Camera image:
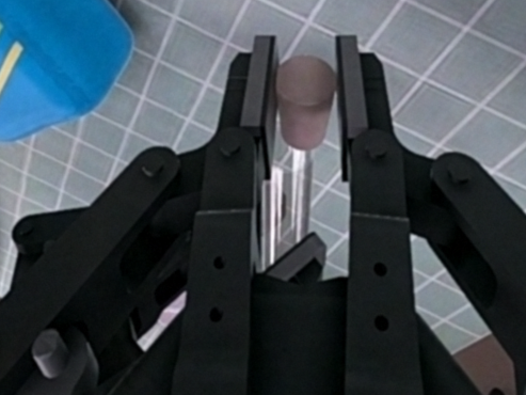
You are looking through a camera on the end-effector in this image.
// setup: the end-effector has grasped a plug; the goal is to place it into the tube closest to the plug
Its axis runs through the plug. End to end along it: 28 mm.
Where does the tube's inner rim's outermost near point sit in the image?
(287, 168)

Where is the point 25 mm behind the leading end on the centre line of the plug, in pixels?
(305, 83)

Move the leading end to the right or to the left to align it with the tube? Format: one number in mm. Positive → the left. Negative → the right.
4.9

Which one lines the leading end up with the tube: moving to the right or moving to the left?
left

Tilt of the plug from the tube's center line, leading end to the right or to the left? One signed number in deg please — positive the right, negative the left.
0

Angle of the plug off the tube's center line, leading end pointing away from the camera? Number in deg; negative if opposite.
3

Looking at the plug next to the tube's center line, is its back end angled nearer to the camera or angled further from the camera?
nearer

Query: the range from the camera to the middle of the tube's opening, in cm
21.4 cm

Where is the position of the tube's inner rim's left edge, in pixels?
(265, 145)

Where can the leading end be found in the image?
(303, 131)

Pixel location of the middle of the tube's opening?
(288, 146)

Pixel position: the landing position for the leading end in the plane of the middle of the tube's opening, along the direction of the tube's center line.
(301, 155)

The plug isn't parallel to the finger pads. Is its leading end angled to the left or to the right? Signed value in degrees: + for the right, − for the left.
-4

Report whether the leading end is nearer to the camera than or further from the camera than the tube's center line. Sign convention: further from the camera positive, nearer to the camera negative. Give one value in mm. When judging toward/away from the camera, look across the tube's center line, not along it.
-3.0

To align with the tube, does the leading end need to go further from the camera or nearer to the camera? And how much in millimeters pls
further, 3.0 mm
